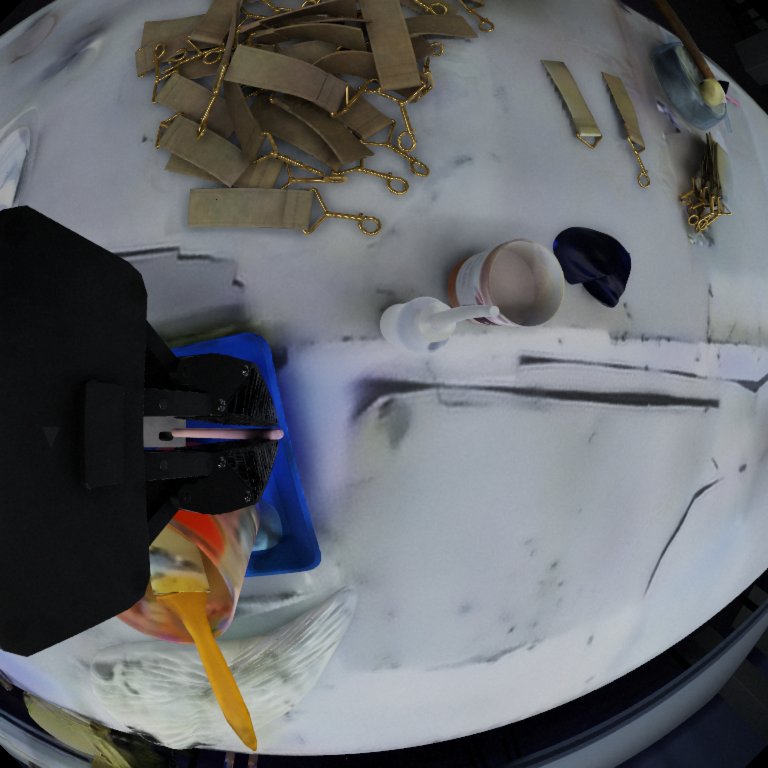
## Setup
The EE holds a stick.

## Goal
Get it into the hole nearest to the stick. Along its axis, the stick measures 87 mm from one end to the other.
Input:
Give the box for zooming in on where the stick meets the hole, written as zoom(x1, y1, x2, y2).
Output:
zoom(140, 390, 240, 490)
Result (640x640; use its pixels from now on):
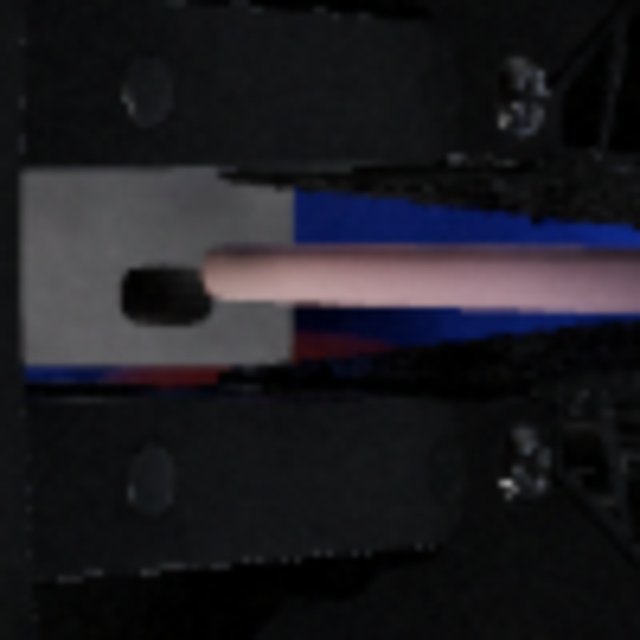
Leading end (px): [237, 271]
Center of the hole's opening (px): [167, 296]
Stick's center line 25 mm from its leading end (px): [388, 275]
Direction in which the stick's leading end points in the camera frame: [-0.94, 0.07, 0.34]
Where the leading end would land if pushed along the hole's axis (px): [165, 265]
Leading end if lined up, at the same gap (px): [238, 303]

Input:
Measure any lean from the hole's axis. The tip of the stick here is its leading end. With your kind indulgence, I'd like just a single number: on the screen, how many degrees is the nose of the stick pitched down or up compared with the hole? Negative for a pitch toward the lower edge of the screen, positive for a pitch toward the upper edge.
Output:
-2°

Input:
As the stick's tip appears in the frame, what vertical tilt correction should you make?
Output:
Tip tilted up

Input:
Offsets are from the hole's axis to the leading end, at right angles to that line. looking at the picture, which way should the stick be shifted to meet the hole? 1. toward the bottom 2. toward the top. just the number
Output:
1

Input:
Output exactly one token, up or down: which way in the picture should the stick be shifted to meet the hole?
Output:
down

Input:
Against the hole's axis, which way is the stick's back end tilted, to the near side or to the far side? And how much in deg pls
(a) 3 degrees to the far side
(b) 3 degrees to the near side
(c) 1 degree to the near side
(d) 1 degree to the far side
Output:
a
